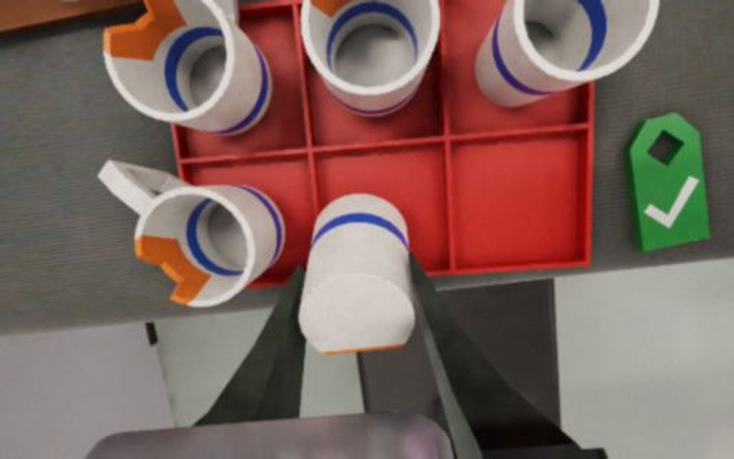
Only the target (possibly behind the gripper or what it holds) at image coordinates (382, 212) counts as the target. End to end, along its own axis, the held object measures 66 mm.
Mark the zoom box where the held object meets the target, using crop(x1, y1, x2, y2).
crop(200, 80, 510, 390)
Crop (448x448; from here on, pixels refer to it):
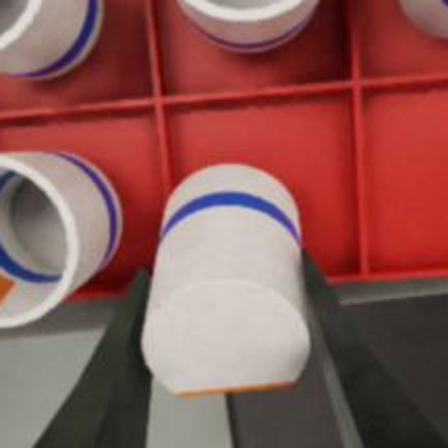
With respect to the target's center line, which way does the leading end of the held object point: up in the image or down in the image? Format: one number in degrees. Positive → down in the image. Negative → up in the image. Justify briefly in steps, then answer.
Leading end at (231, 227)
50 mm back along its center line: (227, 310)
If it were straight, that would be at (220, 259)
The difference has a component of 54.2 px down in the image
At about 3.37 px/mm, that's 54.2 / 3.37 = 16.1 mm
Its back end leans asin(16.1 / 50) = 19° that way, so its leading end points up in the image
Answer: -19
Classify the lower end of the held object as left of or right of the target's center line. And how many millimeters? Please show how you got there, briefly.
Leading end at (231, 227), target at (263, 191)
Gap along the axis ≈ 11.9 mm
Pushed straight in, it lands at (233, 221)
Its miss has a component of 30.5 px left
Scale that way ≈ 2.46 px/mm
Offset = 30.5 / 2.46 = 12.4 mm
Answer: 12.4 mm left
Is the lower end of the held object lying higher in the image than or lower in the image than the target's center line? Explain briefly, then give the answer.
Leading end at (231, 227), target at (263, 191)
Gap along the axis ≈ 11.9 mm
Pushed straight in, it lands at (233, 221)
Its miss has a component of 30.9 px down in the image
Scale that way ≈ 2.44 px/mm
Offset = 30.9 / 2.44 = 12.7 mm
Answer: Lower
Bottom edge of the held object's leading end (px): (231, 282)
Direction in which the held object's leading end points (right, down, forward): [0.00, -0.47, 0.89]
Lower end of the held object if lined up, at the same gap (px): (263, 194)
